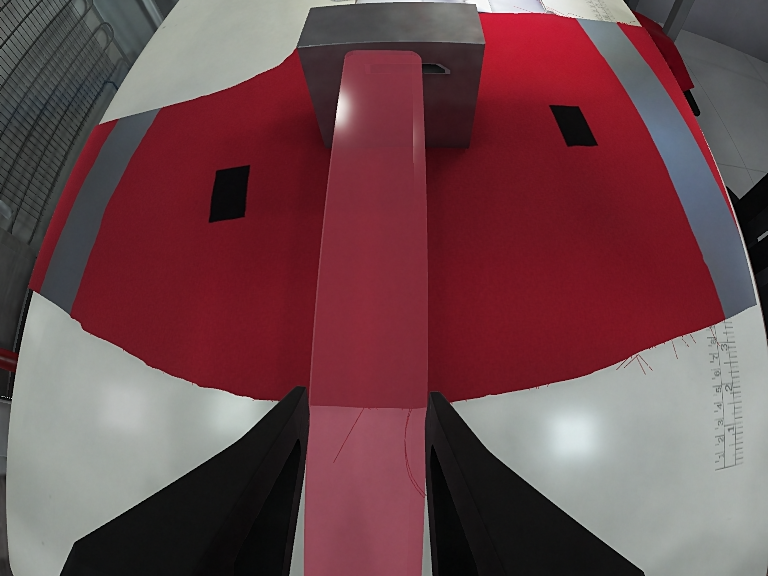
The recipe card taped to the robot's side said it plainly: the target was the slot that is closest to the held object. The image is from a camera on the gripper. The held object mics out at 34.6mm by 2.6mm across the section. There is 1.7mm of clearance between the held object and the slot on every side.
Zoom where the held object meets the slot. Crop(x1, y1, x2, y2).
crop(170, 0, 550, 380)
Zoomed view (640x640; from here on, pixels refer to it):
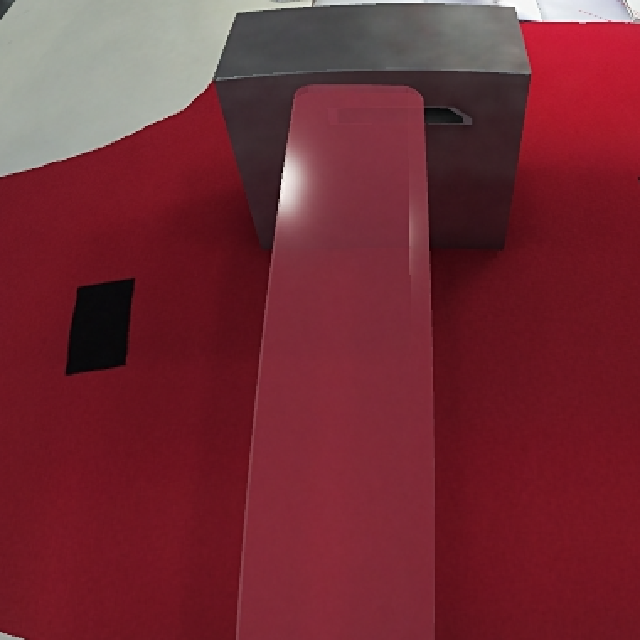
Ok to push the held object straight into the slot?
No. Roll the held object 3° anticlockwise, as seen from its tail end. Shift the held object 11.9 mm to the right and 15.6 mm away from the viewer. Then push it straight in.
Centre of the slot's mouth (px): (400, 115)
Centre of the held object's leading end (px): (359, 88)
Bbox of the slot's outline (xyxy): [335, 107, 463, 123]
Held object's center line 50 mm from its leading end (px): (352, 218)
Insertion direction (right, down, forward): [0.05, -0.94, 0.35]
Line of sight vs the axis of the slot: 38°
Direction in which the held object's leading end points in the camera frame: [0.03, -0.95, 0.32]
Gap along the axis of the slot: 8.3 mm
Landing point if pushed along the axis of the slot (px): (361, 72)
